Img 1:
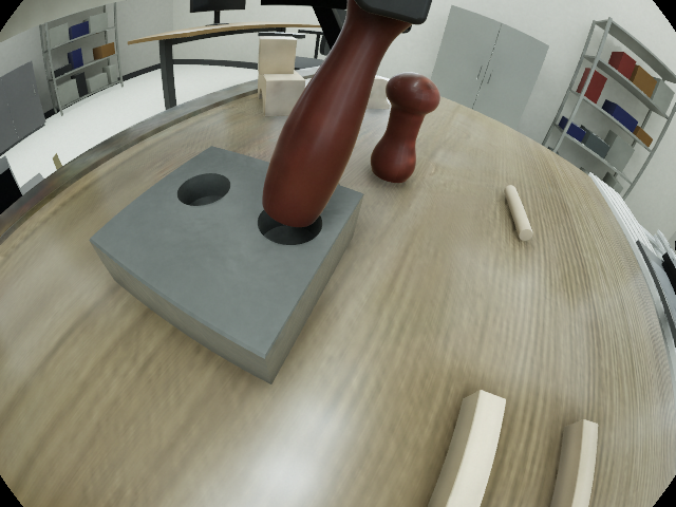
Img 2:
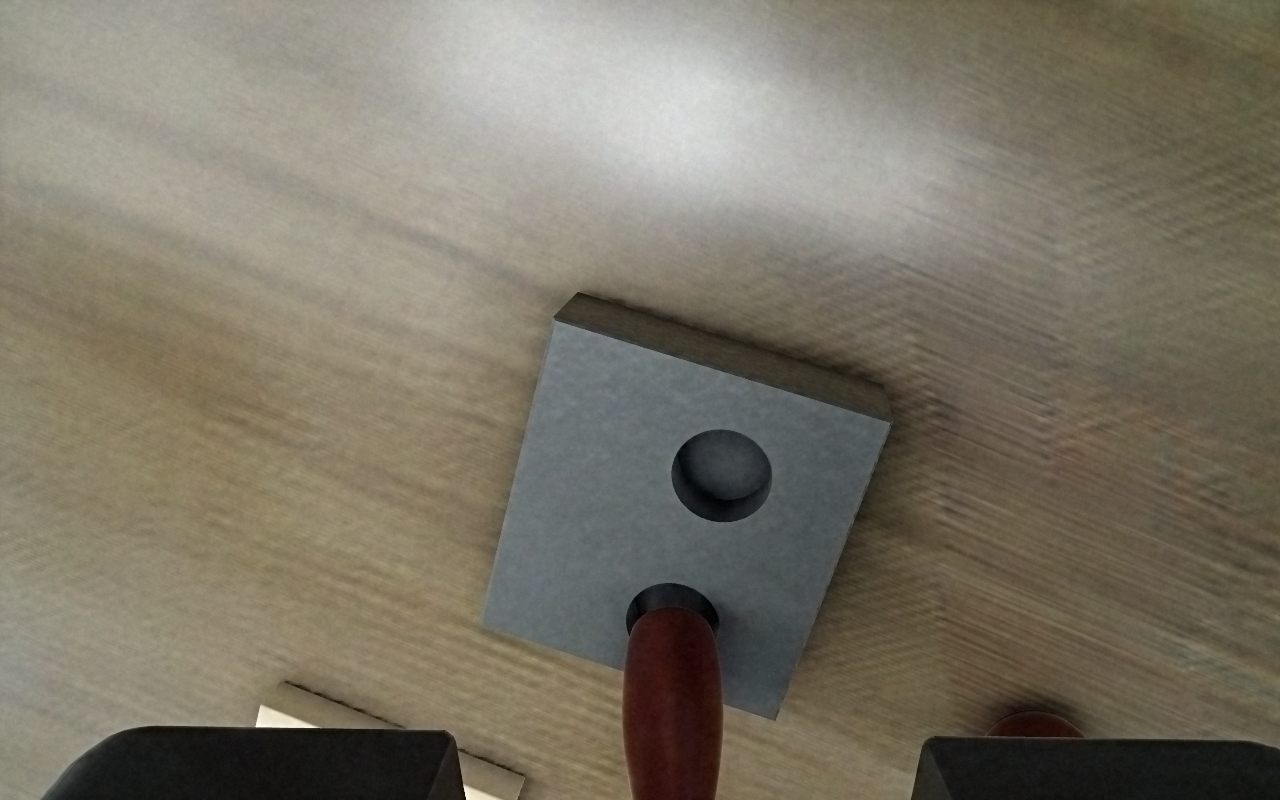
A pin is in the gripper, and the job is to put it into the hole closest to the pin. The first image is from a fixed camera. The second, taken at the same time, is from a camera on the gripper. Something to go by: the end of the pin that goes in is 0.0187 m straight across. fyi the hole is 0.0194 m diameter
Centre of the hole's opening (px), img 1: [290, 221]
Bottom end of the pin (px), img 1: [289, 209]
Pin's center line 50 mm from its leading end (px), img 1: [364, 39]
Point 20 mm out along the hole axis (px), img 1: [293, 162]
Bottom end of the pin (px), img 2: [671, 634]
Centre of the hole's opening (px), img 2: [672, 624]
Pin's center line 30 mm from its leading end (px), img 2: [673, 763]
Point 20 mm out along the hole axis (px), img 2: [659, 683]
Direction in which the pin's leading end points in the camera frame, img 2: [0.02, -0.55, 0.83]
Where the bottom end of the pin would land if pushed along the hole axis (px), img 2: [674, 623]
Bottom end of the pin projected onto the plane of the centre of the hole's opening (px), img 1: [288, 220]
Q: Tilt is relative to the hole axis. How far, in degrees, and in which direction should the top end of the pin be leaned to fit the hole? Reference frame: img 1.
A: 15.6° to the left
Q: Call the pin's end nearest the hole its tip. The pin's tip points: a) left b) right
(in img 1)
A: a
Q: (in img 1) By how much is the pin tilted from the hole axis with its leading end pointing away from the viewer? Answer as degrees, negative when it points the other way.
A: -4.4
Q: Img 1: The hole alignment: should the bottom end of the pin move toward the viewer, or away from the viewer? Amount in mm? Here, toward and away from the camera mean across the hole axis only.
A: Toward, 0.5 mm
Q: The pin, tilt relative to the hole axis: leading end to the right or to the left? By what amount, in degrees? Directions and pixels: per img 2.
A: Left, 10.0°
